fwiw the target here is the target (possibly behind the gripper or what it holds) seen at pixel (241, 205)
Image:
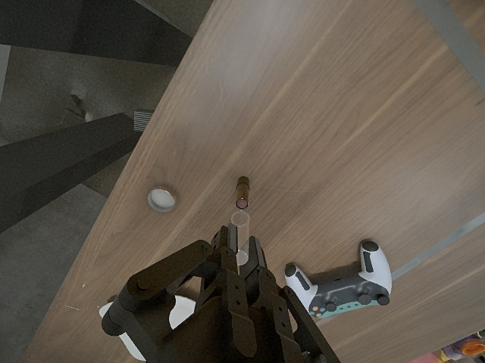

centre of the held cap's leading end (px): (240, 217)
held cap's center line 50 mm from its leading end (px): (237, 255)
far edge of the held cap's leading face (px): (240, 225)
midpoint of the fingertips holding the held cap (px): (238, 243)
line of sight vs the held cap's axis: 36°
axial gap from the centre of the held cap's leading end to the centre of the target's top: 34 mm
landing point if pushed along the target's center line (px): (241, 200)
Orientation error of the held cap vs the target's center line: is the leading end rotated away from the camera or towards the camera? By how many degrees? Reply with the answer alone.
0°
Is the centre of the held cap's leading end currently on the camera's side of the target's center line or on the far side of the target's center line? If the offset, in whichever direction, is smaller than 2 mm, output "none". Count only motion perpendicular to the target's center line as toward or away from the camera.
camera's side
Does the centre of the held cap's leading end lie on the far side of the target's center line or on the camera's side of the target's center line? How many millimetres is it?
camera's side, 7 mm
